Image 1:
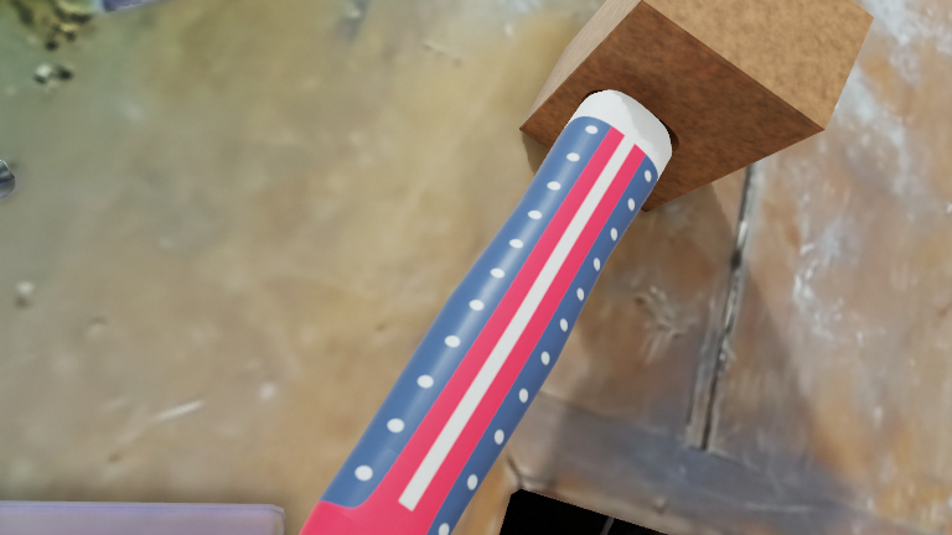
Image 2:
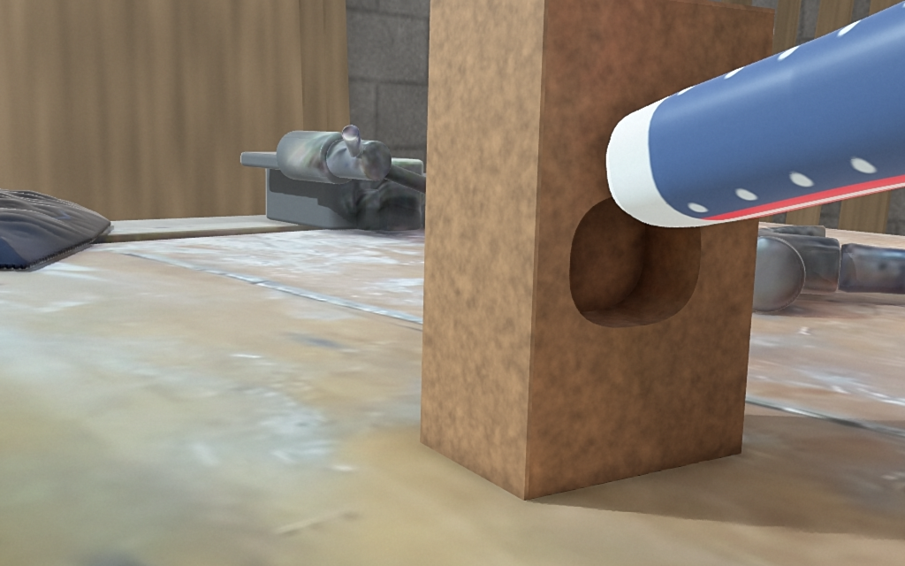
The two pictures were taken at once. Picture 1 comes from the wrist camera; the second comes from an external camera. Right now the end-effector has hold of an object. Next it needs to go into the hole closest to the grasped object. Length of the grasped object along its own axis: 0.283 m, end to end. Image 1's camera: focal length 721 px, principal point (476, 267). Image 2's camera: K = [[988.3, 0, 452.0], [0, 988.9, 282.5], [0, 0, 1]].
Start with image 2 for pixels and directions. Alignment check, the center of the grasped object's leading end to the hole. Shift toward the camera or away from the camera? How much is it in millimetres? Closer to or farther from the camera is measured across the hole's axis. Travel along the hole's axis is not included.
7 mm away
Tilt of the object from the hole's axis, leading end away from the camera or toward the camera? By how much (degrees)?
9 deg away
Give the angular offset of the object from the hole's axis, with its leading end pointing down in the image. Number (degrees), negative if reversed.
+12
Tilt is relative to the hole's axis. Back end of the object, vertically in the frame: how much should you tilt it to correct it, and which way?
12°, down
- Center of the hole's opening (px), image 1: (627, 125)
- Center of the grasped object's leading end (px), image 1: (630, 122)
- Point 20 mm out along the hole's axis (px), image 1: (602, 174)
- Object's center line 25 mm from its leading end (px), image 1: (596, 176)
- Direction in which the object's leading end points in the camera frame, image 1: [0.50, -0.71, 0.50]
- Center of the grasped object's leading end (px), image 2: (662, 172)
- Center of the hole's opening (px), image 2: (638, 260)
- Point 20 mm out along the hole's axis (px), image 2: (712, 274)
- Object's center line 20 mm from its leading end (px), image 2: (734, 151)
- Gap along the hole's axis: 10 mm
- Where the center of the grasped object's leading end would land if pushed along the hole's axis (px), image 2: (626, 169)
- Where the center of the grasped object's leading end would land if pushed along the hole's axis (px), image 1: (643, 97)
